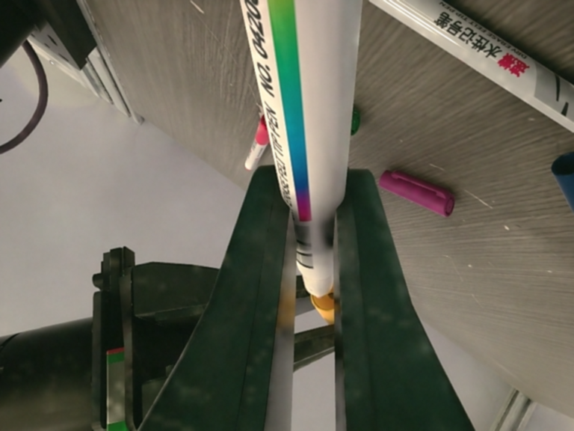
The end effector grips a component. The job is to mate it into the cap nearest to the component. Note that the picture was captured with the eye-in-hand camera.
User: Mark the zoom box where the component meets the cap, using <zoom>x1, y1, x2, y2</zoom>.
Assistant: <zoom>280, 240, 380, 340</zoom>
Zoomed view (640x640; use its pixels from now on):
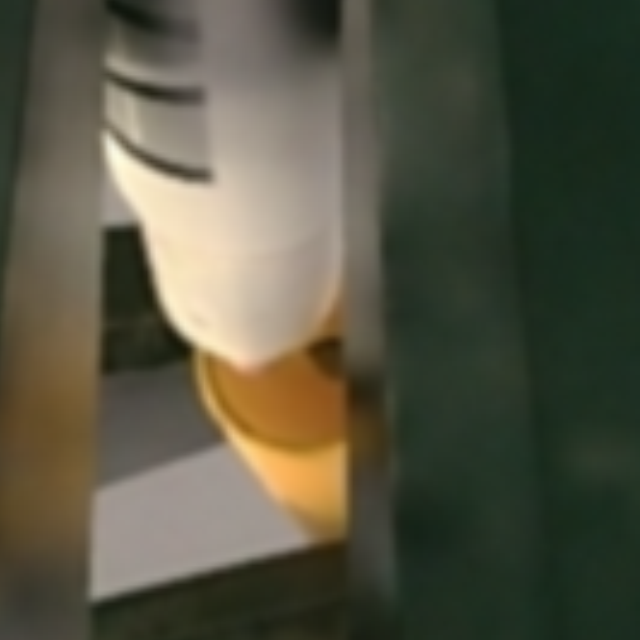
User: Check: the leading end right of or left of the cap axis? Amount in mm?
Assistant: left, 2 mm
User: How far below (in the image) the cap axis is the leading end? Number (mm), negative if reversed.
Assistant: 0
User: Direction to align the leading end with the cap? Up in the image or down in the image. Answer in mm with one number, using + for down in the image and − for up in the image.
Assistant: 0
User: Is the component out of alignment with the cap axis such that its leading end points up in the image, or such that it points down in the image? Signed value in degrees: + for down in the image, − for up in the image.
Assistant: 1
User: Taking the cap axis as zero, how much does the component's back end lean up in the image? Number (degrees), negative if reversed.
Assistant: 1
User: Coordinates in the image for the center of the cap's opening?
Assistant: (302,350)
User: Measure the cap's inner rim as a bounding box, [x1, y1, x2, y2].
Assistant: [211, 260, 395, 443]
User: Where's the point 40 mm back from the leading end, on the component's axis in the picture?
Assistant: (237,97)
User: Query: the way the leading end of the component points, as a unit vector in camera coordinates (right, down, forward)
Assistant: [0.08, 0.40, 0.91]
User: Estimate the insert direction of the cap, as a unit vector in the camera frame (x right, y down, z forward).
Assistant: [0.21, 0.37, 0.90]
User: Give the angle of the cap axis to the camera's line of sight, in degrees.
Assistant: 14 deg
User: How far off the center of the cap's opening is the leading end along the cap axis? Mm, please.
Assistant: Hard to tell when looking along the axis: about 0 to 6 mm. A side view would settle it.
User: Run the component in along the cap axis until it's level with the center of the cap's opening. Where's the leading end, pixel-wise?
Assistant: (256,360)
